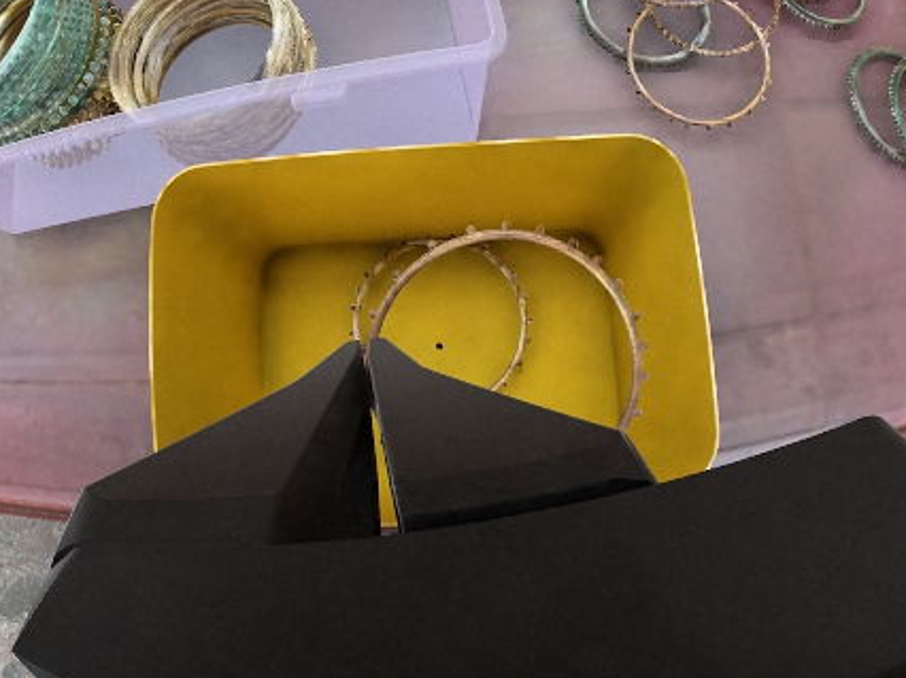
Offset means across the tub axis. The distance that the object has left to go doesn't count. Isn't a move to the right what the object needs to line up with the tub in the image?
No

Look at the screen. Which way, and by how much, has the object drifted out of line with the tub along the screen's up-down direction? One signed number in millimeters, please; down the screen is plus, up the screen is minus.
+8 mm

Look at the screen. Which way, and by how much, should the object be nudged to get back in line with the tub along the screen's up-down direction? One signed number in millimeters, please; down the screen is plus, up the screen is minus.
-8 mm

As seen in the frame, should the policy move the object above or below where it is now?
Above
